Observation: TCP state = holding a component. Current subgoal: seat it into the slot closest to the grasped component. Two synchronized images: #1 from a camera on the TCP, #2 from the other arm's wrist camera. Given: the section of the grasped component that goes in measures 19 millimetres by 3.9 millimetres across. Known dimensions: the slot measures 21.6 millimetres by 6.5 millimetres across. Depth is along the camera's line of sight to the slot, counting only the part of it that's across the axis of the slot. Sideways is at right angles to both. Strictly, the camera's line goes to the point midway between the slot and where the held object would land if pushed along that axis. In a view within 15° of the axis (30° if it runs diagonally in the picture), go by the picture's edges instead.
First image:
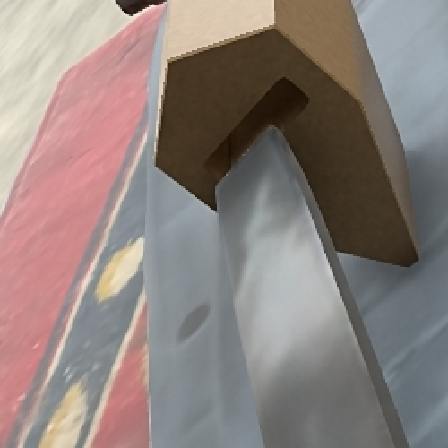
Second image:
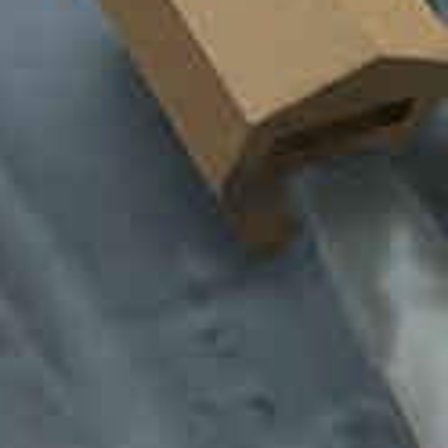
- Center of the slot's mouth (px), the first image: (255, 133)
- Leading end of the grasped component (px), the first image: (247, 159)
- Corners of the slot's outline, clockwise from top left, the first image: (282, 73), (312, 99), (230, 190), (200, 166)
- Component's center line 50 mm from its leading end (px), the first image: (304, 354)
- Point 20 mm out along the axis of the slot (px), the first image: (256, 193)
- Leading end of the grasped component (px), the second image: (333, 159)
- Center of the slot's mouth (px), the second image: (339, 129)
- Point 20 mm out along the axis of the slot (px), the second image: (417, 247)
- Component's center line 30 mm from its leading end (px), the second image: (441, 357)
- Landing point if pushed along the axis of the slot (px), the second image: (319, 137)
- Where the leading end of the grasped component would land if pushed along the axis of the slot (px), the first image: (247, 148)

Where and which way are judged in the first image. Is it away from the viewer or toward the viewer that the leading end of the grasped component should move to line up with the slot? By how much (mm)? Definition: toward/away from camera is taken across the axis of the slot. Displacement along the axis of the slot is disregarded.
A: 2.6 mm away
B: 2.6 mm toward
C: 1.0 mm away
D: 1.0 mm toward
B

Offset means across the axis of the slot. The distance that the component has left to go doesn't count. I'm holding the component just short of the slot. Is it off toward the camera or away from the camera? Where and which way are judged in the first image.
It's off away from the camera.

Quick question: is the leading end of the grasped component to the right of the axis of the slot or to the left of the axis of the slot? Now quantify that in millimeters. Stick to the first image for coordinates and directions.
Left, 1.4 mm

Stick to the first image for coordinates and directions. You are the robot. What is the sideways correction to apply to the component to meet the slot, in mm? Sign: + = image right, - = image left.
+1.4 mm

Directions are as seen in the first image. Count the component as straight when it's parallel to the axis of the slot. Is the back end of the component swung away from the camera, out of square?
Yes

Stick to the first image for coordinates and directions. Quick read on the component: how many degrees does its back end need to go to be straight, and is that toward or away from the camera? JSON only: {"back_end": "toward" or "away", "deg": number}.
{"back_end": "toward", "deg": 6}

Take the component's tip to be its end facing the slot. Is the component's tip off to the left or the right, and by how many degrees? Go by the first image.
The left, 9°

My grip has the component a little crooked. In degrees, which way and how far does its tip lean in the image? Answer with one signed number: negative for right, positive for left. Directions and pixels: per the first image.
9°

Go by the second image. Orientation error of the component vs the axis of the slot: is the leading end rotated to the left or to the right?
Right

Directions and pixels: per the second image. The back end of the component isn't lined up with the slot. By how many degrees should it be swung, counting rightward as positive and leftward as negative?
+4°
